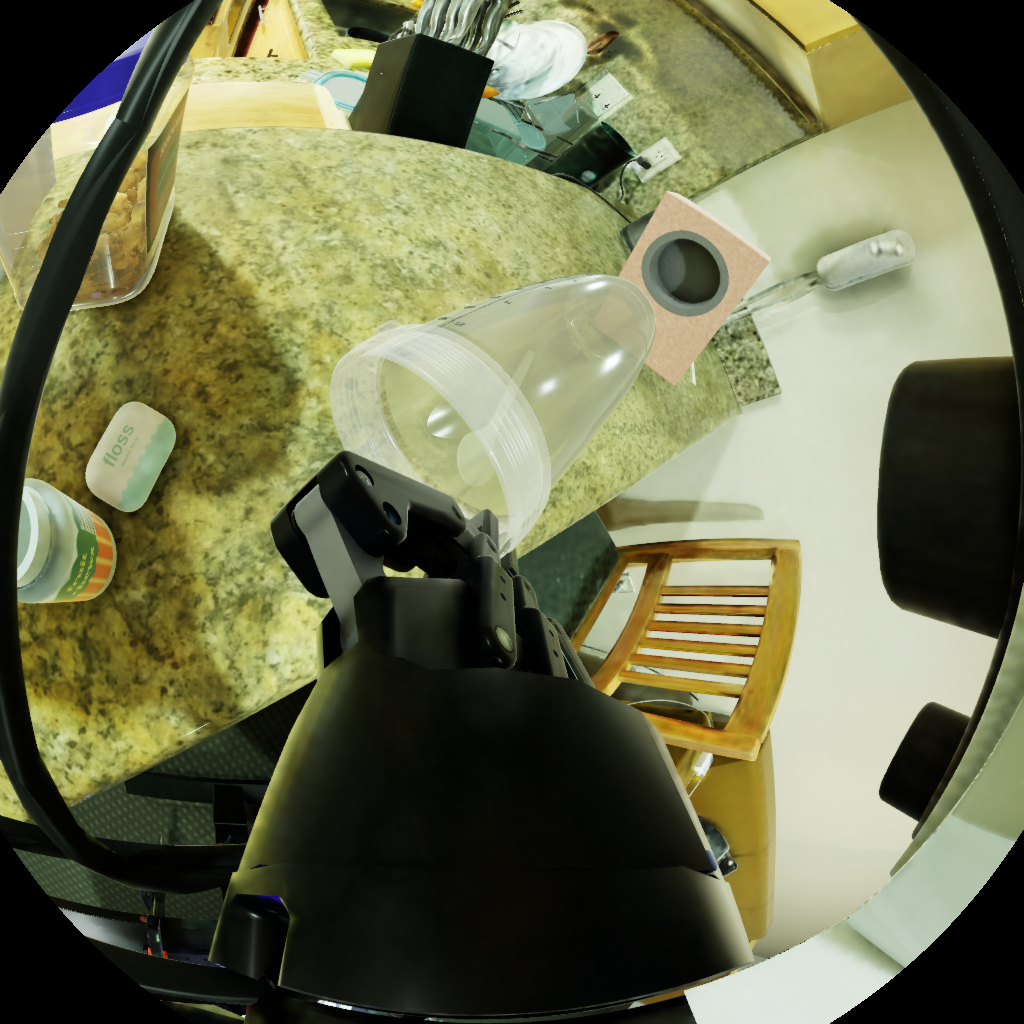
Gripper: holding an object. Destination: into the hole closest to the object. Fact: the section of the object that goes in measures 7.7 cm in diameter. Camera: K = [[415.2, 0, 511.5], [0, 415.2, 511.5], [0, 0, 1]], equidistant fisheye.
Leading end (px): (612, 319)
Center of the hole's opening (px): (684, 274)
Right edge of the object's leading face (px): (656, 331)
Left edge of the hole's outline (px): (649, 265)
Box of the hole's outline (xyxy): [649, 238, 719, 308]
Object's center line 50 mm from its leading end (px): (579, 341)
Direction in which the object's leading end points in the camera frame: [0.58, -0.61, 0.54]
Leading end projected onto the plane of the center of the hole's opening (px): (677, 279)
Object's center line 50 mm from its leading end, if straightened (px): (581, 339)

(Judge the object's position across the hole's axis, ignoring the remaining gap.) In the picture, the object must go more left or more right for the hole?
More right

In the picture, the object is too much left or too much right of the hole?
Too much left

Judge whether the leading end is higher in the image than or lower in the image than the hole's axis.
Lower

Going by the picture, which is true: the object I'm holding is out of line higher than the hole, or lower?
lower

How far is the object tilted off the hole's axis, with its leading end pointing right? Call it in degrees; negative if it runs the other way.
1

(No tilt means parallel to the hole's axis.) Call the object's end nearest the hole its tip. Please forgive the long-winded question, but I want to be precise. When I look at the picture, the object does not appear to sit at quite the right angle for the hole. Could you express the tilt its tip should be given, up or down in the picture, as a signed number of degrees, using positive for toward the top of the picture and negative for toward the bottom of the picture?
-2°

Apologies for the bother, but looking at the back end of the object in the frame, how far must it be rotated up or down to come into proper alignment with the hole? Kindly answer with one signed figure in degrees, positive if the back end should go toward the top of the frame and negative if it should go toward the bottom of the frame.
+2°
